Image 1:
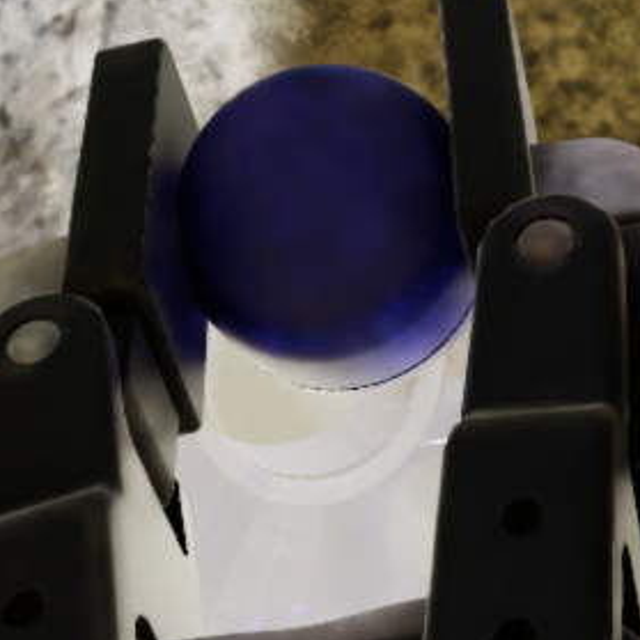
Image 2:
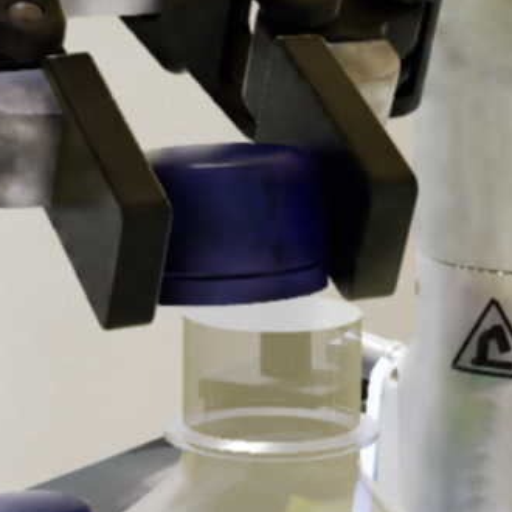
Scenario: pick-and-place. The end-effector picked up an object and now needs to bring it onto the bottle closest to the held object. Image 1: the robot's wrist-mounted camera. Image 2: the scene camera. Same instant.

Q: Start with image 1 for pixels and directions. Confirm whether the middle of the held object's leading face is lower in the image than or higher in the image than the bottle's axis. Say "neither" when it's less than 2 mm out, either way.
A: higher
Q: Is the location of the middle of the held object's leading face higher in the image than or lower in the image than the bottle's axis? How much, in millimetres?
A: higher, 6.2 mm
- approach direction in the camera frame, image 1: [0.14, 0.45, 0.88]
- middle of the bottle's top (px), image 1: [275, 322]
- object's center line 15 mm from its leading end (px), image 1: [322, 213]
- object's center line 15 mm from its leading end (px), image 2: [215, 184]
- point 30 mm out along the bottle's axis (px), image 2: [272, 106]
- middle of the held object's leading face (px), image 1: [349, 249]
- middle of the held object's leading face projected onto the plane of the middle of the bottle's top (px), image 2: [221, 323]
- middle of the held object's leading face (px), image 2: [221, 289]
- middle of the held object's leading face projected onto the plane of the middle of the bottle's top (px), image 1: [359, 262]
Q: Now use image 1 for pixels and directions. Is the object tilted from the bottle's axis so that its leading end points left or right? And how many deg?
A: left, 2 degrees
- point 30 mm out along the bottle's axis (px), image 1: [196, 240]
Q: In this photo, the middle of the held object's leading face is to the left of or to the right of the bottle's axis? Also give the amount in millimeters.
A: right, 9.1 mm
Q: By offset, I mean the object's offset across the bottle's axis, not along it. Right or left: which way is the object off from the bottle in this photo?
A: It's off to the right.
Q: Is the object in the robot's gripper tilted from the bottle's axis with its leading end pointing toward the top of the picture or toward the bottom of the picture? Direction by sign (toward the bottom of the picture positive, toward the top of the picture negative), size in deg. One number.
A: -3
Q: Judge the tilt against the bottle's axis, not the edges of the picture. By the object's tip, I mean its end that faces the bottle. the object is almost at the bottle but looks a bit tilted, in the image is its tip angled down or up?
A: its tip is angled up.
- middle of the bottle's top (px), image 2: [272, 311]
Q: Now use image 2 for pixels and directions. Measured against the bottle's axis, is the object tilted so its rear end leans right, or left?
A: left
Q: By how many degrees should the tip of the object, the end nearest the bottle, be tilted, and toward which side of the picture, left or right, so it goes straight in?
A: 3° to the left
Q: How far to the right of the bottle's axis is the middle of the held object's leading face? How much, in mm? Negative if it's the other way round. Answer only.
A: -7.4
